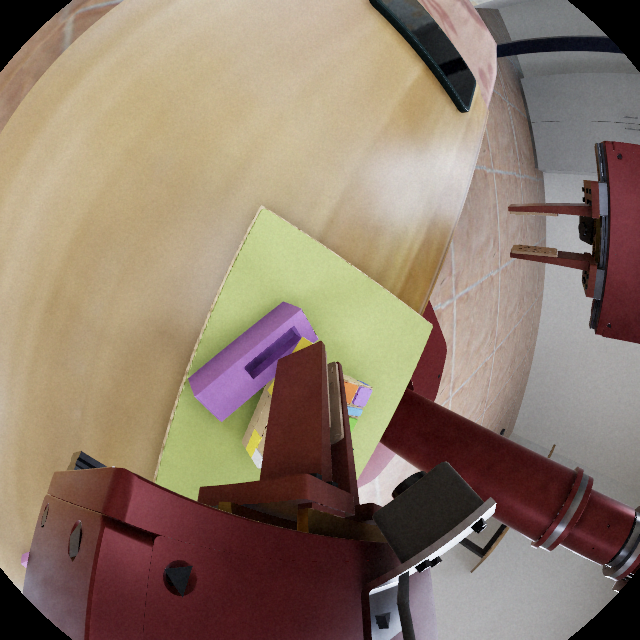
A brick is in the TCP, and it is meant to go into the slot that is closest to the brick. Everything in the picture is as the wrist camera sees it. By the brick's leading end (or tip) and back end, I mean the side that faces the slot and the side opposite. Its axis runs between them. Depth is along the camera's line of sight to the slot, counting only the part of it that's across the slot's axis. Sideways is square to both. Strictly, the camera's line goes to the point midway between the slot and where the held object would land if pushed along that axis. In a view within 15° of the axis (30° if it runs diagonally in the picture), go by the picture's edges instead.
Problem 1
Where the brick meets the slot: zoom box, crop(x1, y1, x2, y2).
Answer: crop(230, 290, 360, 420)
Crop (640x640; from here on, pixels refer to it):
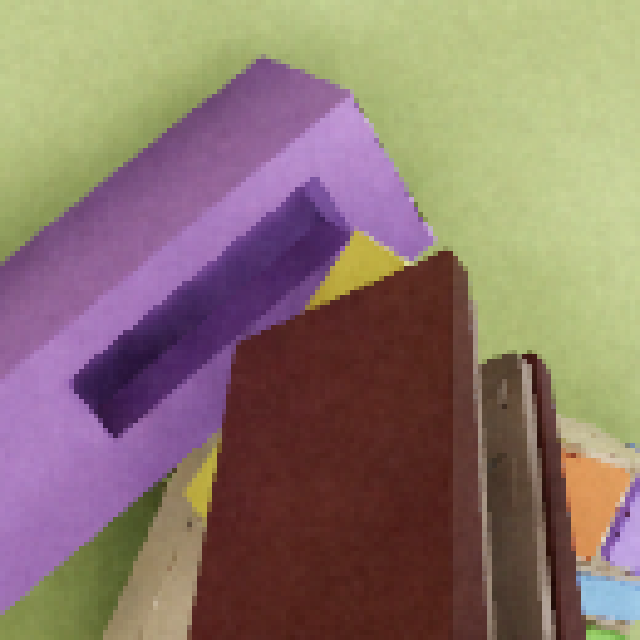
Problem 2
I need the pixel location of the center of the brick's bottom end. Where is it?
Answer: [297, 378]
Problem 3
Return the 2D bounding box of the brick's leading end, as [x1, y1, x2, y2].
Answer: [184, 229, 410, 518]
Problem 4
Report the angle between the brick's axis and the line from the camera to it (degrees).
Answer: 37°
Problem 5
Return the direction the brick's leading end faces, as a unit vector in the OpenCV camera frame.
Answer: [-0.51, -0.28, 0.81]
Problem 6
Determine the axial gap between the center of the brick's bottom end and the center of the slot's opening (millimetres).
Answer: 6.9 mm
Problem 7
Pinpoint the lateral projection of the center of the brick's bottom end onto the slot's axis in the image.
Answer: [244, 330]
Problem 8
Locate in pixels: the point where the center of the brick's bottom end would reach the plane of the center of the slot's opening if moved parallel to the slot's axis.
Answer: [267, 354]
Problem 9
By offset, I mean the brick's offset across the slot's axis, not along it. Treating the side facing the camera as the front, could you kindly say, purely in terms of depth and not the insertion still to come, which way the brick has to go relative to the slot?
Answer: Toward the front
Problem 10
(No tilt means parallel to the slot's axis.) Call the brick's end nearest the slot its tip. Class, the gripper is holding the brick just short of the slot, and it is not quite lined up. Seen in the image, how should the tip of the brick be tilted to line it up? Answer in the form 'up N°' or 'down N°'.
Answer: down 4°
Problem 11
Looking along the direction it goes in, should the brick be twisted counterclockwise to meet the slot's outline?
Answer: No.
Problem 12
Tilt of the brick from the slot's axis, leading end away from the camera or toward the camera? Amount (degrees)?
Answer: 0°
